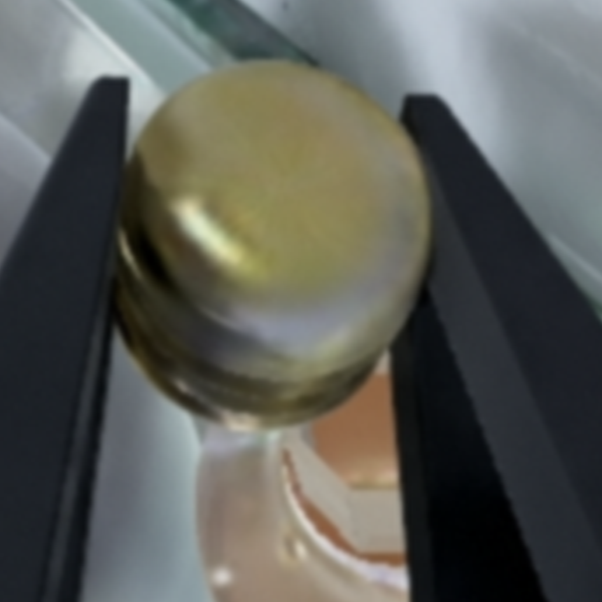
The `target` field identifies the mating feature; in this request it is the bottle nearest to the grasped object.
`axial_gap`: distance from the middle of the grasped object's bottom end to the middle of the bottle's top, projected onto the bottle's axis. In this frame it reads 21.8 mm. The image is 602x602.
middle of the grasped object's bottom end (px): (252, 278)
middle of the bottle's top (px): (381, 398)
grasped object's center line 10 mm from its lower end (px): (266, 231)
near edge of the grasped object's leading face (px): (279, 430)
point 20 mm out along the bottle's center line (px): (366, 309)
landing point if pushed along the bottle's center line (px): (281, 376)

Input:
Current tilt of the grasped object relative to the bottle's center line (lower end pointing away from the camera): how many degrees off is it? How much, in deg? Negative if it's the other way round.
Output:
+7

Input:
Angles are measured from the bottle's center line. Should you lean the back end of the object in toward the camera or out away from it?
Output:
away

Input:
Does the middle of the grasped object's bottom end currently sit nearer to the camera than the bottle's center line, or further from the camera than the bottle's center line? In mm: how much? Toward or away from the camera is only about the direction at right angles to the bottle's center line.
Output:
further, 4.4 mm

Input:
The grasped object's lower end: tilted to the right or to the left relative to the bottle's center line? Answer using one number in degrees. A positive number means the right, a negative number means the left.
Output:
-14
